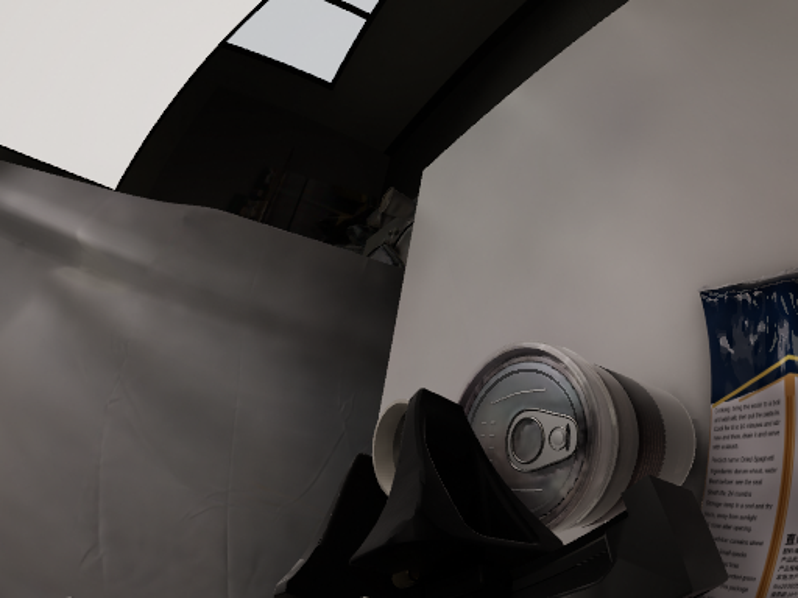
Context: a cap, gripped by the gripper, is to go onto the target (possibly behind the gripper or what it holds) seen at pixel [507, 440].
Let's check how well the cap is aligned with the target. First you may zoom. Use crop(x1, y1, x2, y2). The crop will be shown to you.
crop(260, 188, 670, 598)
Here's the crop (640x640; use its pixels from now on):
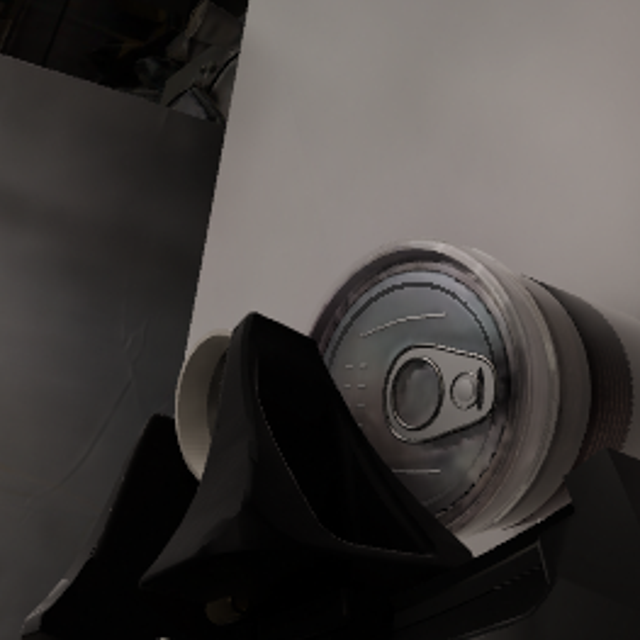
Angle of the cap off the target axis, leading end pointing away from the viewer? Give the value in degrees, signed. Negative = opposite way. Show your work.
If it were straight, the cap would be seen about 57° from end-on
It's seen about 51° from end-on
Its back end leans 57 - 51 = 6° toward the viewer, so its leading end points away from the viewer
Final answer: 6
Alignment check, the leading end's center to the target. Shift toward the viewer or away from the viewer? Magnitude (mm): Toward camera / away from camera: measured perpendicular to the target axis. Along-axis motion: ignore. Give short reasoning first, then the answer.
Leading end at (252, 409), target at (386, 393)
Gap along the axis ≈ 14.0 mm
Pushed straight on, it lands at (296, 414)
Its miss has a component of 86.2 px away from the viewer
Scale that way ≈ 2.7 px/mm
Offset = 86.2 / 2.7 = 31.9 mm
Final answer: 31.9 mm toward
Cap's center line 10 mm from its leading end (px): (220, 409)
